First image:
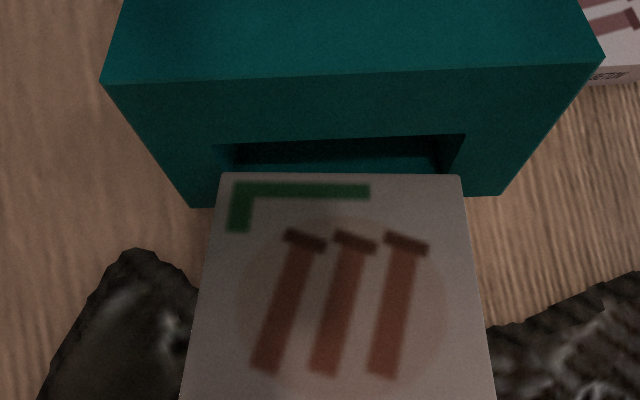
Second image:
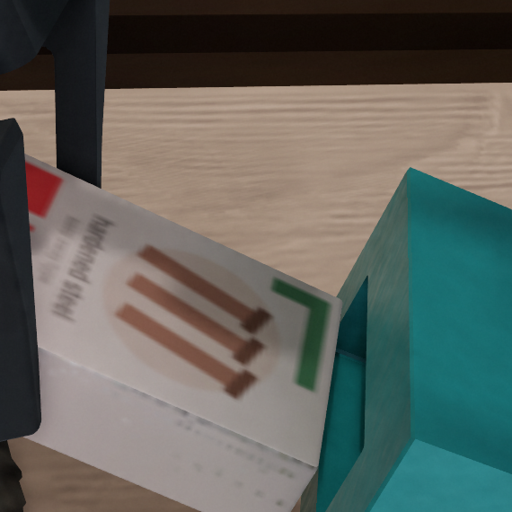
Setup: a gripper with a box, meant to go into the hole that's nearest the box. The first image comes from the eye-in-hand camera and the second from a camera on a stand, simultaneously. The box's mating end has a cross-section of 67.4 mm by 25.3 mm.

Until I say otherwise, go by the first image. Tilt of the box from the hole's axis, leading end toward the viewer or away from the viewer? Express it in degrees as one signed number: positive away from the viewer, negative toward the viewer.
1
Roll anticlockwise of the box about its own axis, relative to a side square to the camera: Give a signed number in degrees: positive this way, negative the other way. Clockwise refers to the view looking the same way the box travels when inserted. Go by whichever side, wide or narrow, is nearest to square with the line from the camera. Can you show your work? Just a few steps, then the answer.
Across its leading end, its midline runs from [229, 192] to [449, 195]
Square to the camera, that would run from [230, 192] to [449, 194]
So it's rolled about 0°
Answer: 0
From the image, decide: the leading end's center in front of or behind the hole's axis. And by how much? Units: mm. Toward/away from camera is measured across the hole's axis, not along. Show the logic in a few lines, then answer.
The first image: leading end at [338, 193], hole at [337, 165]
The second image: leading end at [310, 414], hole at [343, 393]
Let g be the gap along the axis, d the offset away from the first image's camera, and s the offset to the right in the first image
s ≈ -0.2 mm
In the first image it looks 8.6 mm out along the axis: 0.84 g + 0.54 d = 8.6
In the second image it looks 7.3 mm across the axis (down is positive): 0.83 d + 0.56 s = 7.3
Solving: g = 4.5 mm, d = 8.9 mm
Answer: 8.9 mm behind
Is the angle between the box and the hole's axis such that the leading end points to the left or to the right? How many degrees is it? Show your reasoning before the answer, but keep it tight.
Leading end at [338, 193]
50 mm back along its center line: [336, 369]
If it were straight, that would be at [348, 369]
The difference has a component of 11.7 px to the left
At about 4.04 px/mm, that's 11.7 / 4.04 = 2.9 mm
Its tail end leans asin(2.9 / 50) = 3° that way, so its leading end points to the right
Answer: 3° right
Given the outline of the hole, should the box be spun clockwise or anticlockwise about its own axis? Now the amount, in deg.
0°
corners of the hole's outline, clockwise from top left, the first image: [209, 144], [467, 133], [443, 183], [232, 192]
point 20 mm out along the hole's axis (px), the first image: [341, 228]
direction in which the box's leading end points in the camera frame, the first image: [0.03, -0.87, 0.48]
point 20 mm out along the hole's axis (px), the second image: [265, 364]
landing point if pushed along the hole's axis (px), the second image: [327, 420]
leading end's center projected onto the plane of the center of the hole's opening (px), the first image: [337, 181]
